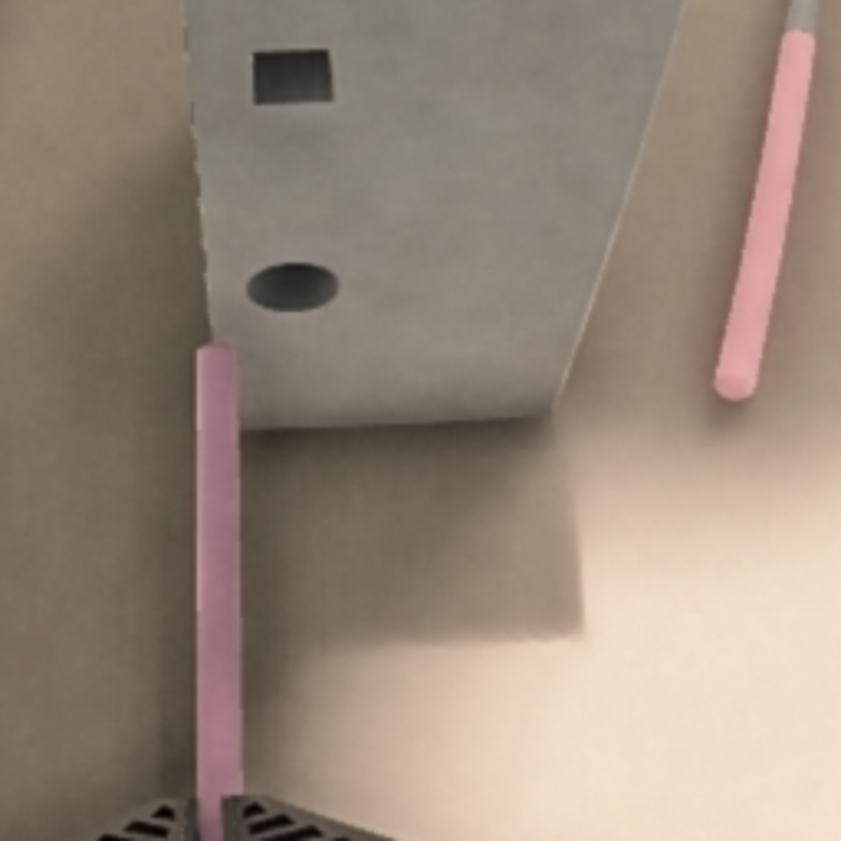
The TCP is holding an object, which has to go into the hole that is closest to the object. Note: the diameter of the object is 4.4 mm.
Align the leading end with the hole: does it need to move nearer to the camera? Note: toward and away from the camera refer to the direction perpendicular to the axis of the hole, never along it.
Yes

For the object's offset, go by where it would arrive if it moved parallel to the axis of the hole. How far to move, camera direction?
8.1 mm toward the camera.

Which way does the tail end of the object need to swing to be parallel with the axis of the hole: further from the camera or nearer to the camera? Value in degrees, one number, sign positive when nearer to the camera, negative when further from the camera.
15

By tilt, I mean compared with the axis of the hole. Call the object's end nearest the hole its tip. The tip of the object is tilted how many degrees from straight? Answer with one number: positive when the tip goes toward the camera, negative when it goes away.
+15°
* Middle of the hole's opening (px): (293, 288)
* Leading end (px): (216, 345)
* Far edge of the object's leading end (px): (217, 350)
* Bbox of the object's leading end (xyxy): [197, 340, 236, 350]
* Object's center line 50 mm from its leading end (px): (220, 798)
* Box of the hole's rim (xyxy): [246, 262, 340, 312]
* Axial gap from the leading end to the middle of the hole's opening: 2.4 mm
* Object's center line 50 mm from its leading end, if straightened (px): (213, 791)
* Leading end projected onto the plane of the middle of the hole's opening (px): (216, 327)
